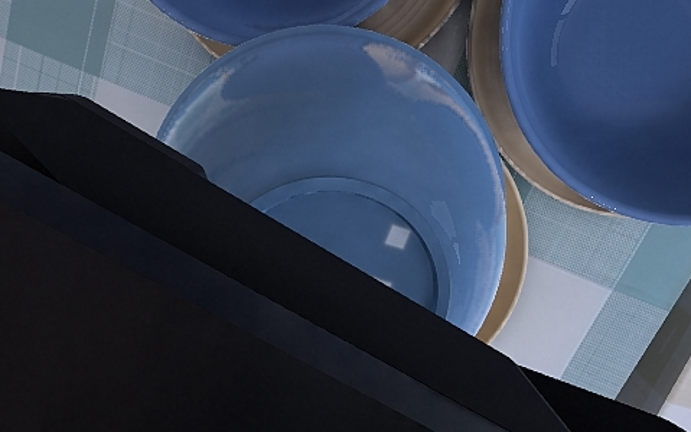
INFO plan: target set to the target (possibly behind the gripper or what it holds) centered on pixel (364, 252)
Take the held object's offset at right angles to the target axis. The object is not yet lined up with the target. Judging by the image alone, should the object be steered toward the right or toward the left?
Toward the right
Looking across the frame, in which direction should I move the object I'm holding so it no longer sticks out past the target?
To the right.
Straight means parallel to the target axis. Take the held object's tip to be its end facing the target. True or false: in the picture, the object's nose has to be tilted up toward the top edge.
False
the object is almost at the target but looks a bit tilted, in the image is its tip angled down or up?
its tip is angled up.
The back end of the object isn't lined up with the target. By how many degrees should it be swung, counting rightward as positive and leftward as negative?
-11°
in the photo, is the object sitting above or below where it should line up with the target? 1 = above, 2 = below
1
